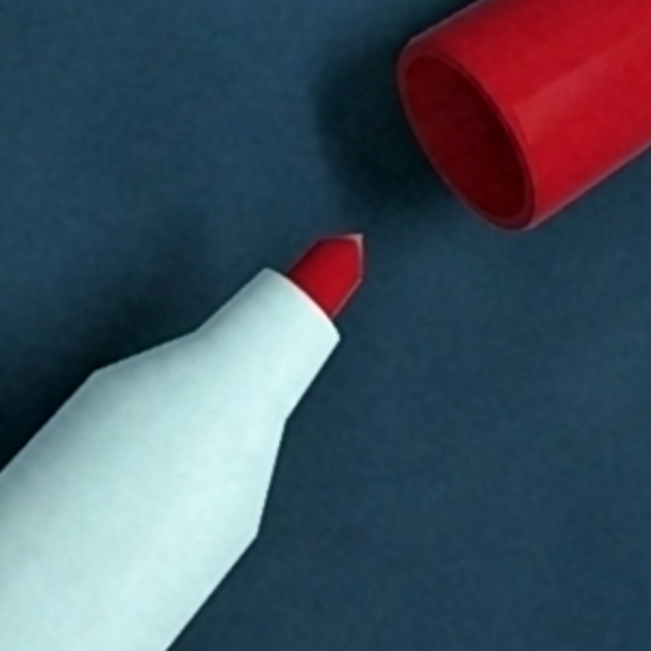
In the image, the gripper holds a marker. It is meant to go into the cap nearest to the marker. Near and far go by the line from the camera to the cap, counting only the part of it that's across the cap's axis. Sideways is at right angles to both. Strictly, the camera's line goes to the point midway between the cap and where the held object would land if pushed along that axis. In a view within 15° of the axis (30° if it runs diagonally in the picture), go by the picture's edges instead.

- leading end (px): (361, 233)
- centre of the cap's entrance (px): (462, 137)
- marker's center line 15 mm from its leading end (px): (212, 407)
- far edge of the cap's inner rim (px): (433, 156)
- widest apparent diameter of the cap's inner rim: 188 px
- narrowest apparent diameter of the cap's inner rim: 75 px
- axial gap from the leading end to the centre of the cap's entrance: 12.3 mm
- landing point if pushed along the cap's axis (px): (495, 146)
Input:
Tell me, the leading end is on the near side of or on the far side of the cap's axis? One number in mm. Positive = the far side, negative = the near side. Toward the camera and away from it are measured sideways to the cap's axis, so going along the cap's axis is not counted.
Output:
-4.2
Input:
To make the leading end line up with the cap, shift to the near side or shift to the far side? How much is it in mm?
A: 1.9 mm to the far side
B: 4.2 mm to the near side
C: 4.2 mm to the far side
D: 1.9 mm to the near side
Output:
C
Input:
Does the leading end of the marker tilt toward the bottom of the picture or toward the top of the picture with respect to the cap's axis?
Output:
up
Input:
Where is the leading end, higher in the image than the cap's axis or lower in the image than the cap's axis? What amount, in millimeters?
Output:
1.9 mm lower
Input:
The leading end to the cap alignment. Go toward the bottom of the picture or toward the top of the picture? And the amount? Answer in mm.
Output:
1.9 mm up
